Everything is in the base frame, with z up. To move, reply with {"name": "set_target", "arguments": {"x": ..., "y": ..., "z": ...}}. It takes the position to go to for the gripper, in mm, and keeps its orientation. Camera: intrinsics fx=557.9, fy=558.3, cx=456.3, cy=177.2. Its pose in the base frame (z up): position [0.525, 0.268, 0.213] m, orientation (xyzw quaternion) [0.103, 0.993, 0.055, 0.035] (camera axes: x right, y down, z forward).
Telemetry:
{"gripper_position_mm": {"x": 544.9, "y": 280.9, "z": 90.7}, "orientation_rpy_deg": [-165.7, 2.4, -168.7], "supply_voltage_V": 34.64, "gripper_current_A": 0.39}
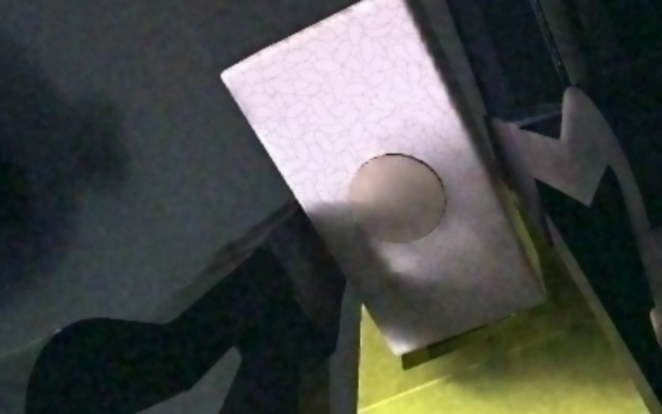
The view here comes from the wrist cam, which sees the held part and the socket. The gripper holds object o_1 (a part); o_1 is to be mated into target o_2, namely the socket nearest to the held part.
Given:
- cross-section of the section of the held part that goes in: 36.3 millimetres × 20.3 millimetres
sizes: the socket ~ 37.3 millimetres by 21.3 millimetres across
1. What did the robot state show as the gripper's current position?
{"x": 544.9, "y": 280.9, "z": 90.7}
